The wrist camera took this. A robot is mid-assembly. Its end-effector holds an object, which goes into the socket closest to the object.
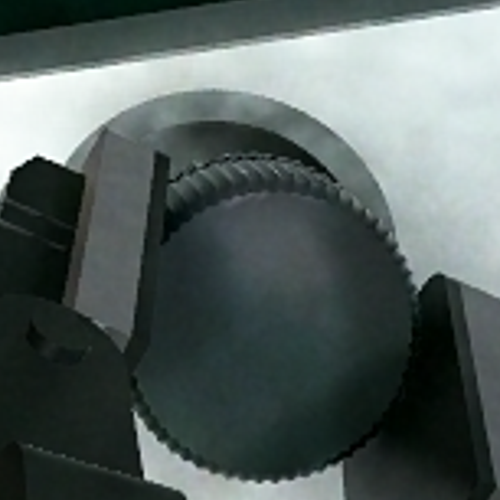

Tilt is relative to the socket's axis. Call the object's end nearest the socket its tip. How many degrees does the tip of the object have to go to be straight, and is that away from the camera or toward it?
17°, toward the camera
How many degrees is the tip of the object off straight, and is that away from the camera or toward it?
17°, away from the camera
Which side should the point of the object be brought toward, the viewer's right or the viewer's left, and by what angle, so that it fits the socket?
The viewer's right, 10°
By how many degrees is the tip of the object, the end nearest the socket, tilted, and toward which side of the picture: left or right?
10° to the left
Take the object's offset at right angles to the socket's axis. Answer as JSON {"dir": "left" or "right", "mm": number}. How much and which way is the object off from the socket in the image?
{"dir": "right", "mm": 3.3}
